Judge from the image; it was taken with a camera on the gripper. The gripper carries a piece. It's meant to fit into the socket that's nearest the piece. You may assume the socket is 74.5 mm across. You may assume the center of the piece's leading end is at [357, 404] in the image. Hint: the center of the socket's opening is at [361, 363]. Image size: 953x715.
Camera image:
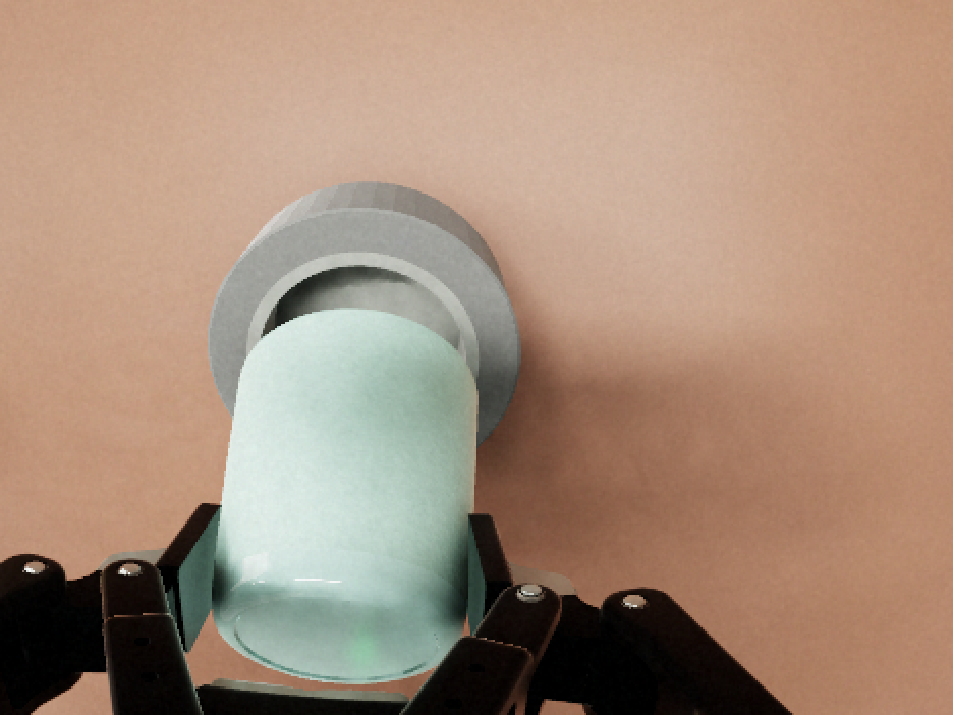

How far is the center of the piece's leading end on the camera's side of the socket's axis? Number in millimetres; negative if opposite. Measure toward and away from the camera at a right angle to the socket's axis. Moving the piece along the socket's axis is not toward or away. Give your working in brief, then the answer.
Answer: Leading end at [357, 404], socket at [361, 363]
Gap along the axis ≈ 34.3 mm
Pushed straight in, it lands at [365, 354]
Its miss has a component of 10.0 px towards the camera
Scale that way ≈ 2.47 px/mm
Offset = 10.0 / 2.47 = 4.0 mm
So: 4.0
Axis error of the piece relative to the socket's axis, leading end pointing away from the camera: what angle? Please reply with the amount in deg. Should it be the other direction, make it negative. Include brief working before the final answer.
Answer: Leading end at [357, 404]
50 mm back along its center line: [344, 538]
If it were straight, that would be at [340, 508]
The difference has a component of 32.3 px away from the camera
At about 2.89 px/mm, that's 32.3 / 2.89 = 11.2 mm
Its rear end leans asin(11.2 / 50) = 13° that way, so its leading end points towards the camera
So: -13
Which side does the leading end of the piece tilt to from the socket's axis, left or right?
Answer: Left
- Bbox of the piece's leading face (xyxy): [239, 308, 477, 478]
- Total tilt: 13°
